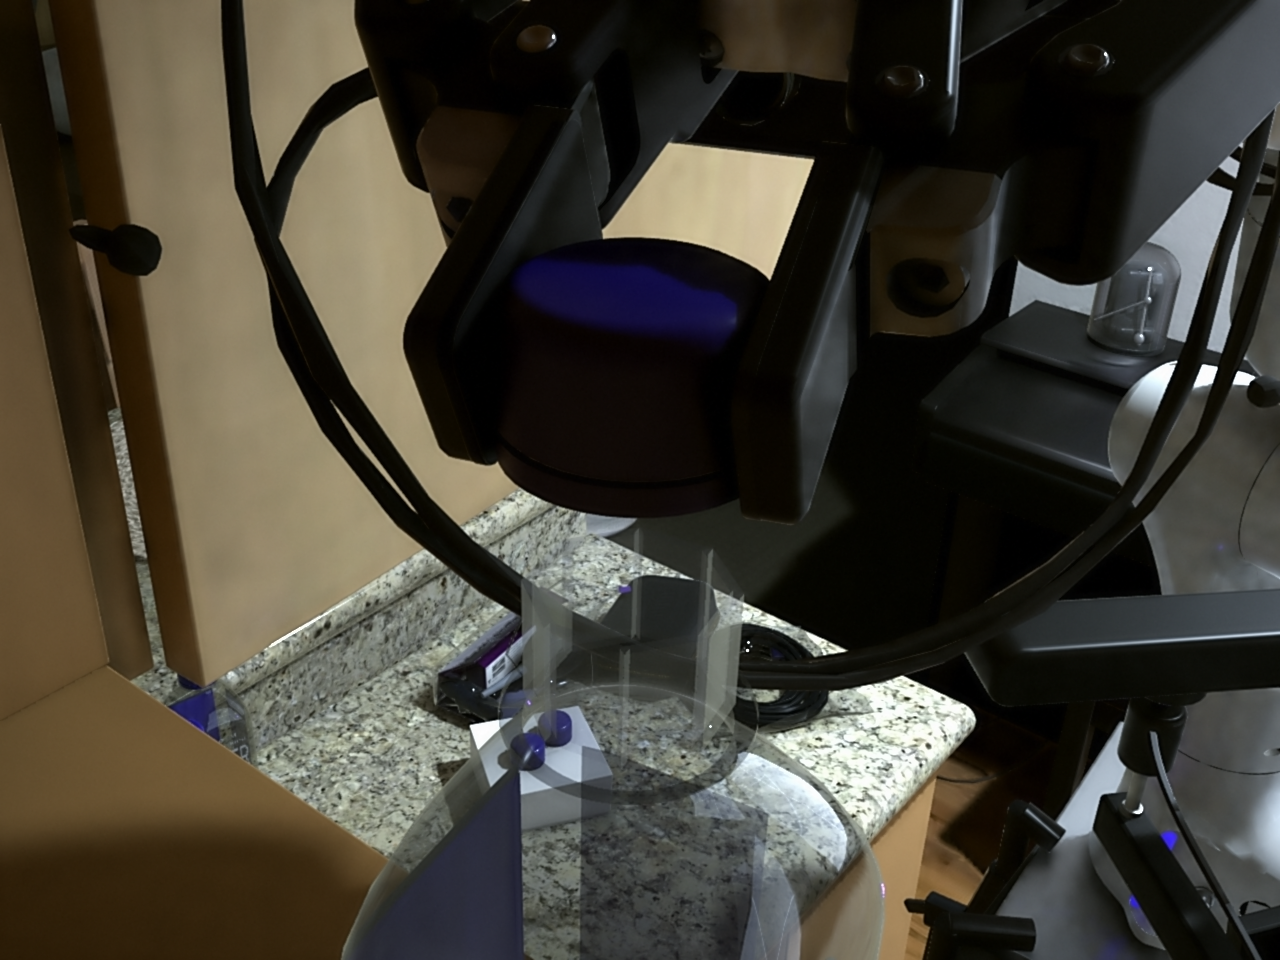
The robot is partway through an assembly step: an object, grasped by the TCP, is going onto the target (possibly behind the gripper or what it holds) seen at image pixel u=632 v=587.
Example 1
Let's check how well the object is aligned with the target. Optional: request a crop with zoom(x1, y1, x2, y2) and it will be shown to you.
zoom(370, 130, 940, 700)
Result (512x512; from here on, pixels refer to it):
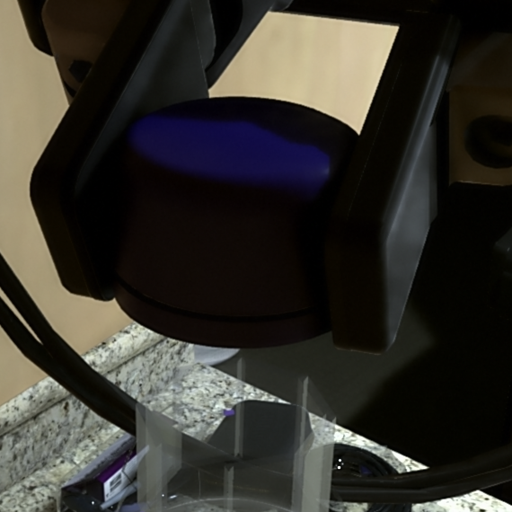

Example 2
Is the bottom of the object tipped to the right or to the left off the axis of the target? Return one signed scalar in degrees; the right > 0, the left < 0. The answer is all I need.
0.5

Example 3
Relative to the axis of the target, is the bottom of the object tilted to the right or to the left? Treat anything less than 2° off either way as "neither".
neither

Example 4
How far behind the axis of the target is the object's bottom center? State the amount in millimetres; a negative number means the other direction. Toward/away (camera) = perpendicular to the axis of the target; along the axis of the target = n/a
2.1
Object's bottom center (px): (237, 285)
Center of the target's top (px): (235, 410)
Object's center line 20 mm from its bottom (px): (241, 131)
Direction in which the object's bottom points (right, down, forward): [-0.02, 0.87, 0.49]

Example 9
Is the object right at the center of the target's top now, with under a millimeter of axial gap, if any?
No
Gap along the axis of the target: 17.3 mm
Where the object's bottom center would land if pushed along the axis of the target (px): (234, 401)
